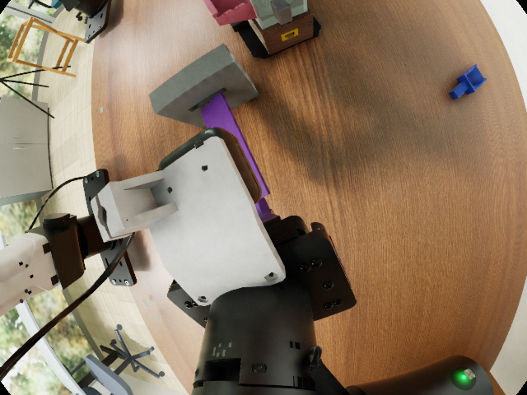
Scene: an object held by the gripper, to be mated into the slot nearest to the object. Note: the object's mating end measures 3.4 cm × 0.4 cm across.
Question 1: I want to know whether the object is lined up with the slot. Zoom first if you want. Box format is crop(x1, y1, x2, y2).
crop(170, 40, 270, 140)
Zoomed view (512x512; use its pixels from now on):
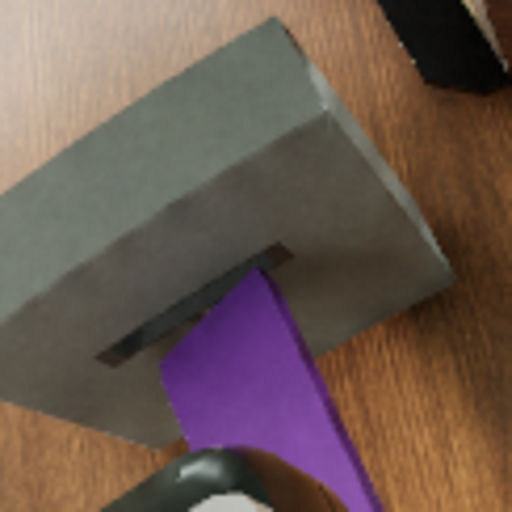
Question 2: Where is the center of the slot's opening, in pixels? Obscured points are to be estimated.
(192,306)
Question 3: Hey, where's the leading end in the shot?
(209,314)
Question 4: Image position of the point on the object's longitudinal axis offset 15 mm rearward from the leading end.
(233,370)
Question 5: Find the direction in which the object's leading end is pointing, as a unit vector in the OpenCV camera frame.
[-0.42, -0.90, 0.08]
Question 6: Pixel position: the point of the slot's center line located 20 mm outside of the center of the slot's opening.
(227,385)
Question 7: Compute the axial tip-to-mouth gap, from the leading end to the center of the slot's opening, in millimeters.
3
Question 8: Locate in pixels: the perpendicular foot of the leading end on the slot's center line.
(198,319)
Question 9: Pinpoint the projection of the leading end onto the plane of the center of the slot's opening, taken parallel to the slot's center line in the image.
(203,301)
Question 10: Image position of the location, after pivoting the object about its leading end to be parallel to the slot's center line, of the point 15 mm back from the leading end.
(235,374)
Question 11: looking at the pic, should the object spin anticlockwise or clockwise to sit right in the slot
clockwise
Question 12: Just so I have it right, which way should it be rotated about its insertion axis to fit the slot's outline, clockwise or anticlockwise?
Clockwise
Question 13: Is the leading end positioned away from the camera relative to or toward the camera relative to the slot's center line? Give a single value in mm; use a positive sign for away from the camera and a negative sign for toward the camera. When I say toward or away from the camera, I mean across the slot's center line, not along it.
0
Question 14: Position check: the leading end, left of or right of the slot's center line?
right
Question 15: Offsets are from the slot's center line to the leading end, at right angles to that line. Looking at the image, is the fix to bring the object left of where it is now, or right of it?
The fix is to bring it left.
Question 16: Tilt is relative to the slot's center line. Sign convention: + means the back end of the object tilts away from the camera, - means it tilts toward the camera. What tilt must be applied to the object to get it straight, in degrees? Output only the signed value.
+7
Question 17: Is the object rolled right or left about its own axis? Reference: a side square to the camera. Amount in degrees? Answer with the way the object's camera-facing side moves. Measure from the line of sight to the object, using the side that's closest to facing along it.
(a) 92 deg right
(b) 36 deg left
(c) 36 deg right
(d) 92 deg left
b
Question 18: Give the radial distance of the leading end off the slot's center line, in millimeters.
2
